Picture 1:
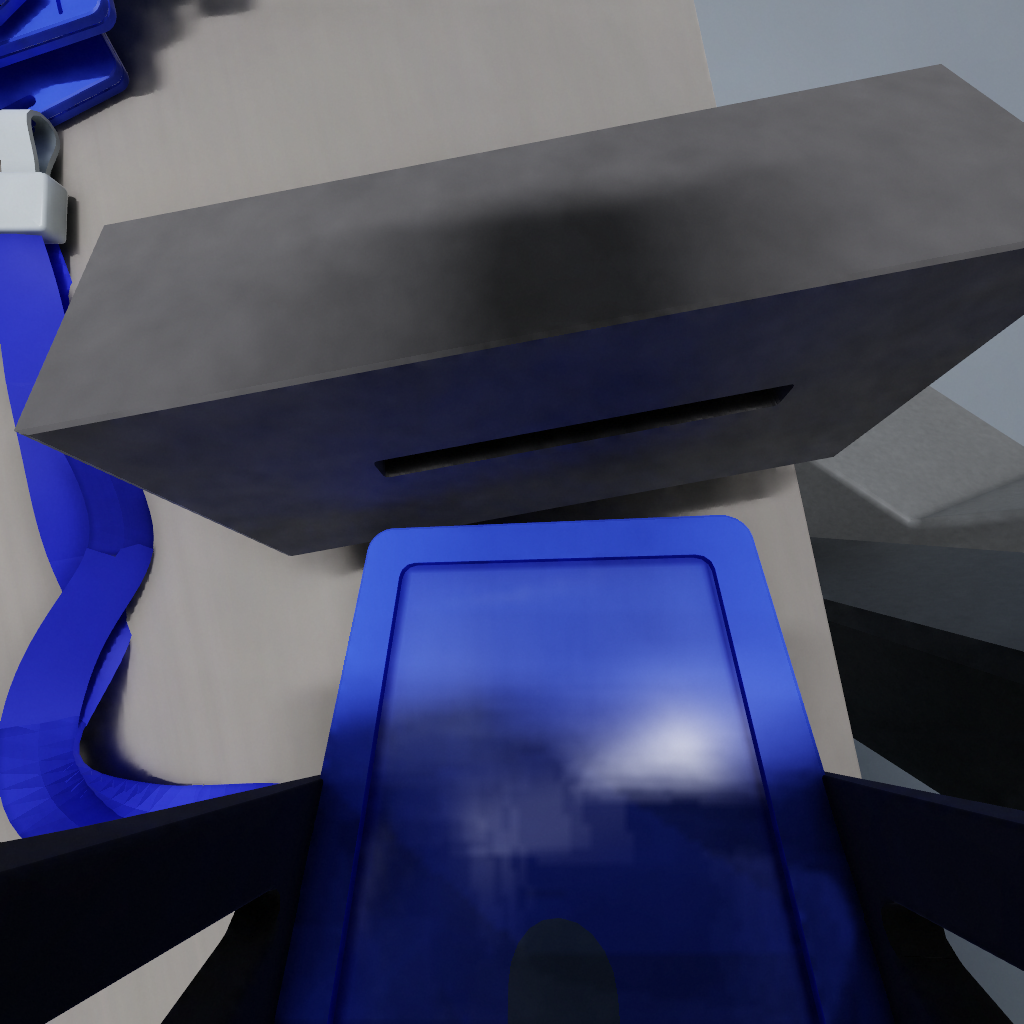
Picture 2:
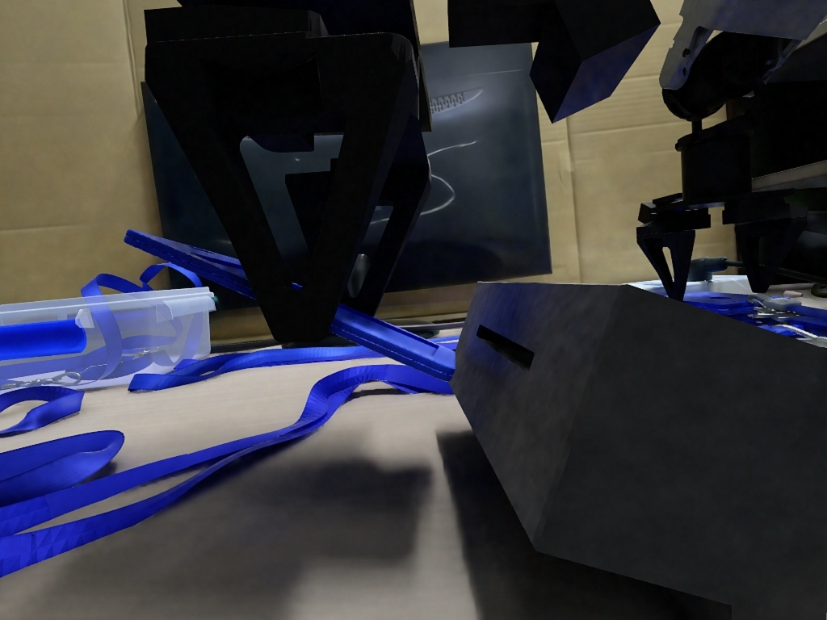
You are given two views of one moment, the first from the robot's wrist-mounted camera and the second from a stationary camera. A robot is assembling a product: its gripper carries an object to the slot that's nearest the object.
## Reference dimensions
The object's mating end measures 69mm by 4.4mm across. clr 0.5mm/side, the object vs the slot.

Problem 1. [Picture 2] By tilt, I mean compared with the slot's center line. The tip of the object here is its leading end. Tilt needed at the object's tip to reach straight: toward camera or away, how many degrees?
Away, 9°
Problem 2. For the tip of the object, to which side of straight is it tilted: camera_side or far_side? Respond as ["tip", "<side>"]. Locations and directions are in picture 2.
["tip", "camera_side"]
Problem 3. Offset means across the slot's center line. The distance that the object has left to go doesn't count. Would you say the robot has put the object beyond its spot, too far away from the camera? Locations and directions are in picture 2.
Yes
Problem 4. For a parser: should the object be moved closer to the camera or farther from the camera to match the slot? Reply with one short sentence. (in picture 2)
It should be moved closer to the camera.
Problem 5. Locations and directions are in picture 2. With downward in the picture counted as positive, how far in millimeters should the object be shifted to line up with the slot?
-11.8 mm
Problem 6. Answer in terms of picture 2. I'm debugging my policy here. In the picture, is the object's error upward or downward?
Downward
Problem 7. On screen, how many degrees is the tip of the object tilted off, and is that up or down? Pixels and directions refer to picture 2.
6°, down
